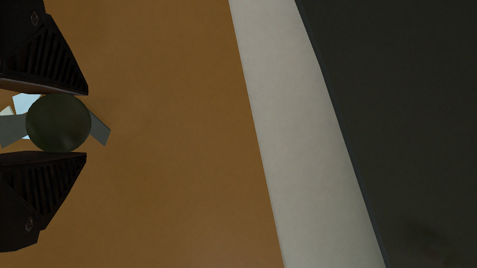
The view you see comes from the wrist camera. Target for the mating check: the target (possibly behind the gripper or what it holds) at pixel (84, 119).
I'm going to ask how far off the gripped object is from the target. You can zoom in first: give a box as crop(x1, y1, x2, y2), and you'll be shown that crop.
crop(0, 30, 140, 170)
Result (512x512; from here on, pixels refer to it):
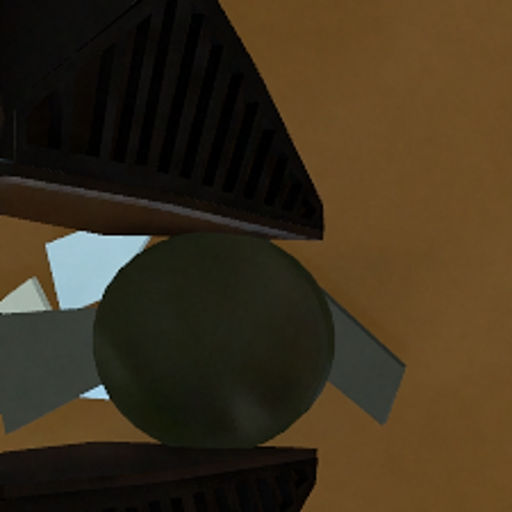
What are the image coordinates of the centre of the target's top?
[311, 328]
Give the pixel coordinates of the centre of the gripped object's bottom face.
[222, 338]
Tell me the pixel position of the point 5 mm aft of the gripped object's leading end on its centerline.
[213, 342]
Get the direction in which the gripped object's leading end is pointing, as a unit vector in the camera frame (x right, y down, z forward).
[-0.16, -0.13, 0.98]
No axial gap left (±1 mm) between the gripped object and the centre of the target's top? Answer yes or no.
No
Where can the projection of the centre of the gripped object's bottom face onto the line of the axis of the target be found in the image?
[229, 358]
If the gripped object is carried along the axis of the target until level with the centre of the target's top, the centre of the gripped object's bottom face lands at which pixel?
[305, 310]
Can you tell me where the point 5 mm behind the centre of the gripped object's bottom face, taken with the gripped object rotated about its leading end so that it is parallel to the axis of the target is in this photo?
[206, 343]
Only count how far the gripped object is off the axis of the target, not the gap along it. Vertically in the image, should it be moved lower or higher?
Lower
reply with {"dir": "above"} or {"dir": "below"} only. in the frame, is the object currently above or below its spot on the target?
{"dir": "above"}
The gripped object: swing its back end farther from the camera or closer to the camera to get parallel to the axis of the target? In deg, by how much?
Farther, 9 deg
